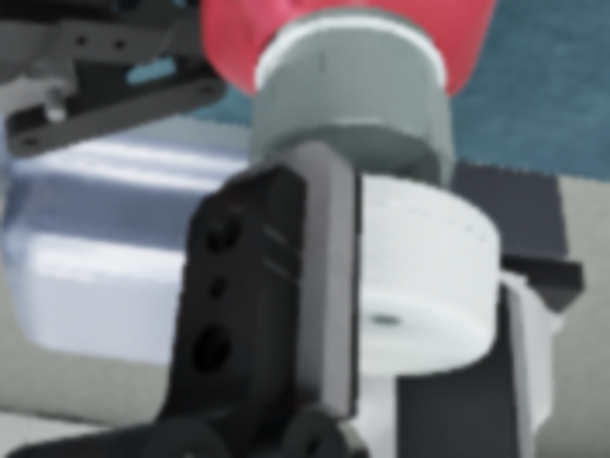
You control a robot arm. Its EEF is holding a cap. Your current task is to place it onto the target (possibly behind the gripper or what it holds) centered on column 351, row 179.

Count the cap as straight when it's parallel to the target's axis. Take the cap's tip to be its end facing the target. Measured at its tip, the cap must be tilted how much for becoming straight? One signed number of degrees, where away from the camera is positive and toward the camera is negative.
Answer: +4.3°
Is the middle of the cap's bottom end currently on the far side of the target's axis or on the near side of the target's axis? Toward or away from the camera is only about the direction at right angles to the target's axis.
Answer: Near side
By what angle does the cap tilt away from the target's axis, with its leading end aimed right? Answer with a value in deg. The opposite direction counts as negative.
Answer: 6.2
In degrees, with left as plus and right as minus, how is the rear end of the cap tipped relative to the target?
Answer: +6.2°
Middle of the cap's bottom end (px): (371, 234)
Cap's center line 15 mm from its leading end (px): (361, 323)
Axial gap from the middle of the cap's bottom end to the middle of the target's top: 12.1 mm
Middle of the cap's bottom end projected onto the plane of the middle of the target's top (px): (371, 171)
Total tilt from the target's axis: 7.6°
